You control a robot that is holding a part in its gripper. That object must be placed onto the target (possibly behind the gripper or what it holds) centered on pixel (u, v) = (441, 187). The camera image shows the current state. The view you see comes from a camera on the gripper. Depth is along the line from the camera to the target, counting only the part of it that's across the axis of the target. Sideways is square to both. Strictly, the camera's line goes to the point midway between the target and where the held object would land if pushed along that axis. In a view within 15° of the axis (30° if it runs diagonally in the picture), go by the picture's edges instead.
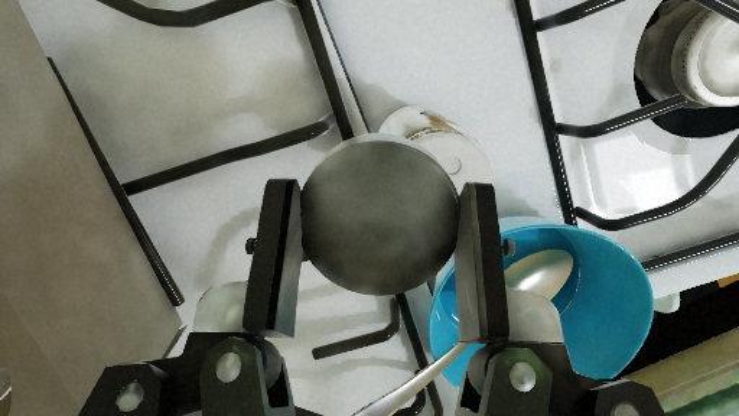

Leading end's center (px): [378, 207]
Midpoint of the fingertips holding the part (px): [379, 188]
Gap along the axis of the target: 25 mm
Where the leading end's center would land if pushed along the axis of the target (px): [376, 184]

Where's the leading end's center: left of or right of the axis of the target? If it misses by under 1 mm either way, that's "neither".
Left

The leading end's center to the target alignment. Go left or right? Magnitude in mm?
Right, 22 mm

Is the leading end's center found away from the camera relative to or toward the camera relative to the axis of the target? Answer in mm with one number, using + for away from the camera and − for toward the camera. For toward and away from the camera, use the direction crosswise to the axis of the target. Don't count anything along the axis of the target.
-10

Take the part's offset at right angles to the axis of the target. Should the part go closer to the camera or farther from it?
Farther
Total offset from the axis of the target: 24 mm
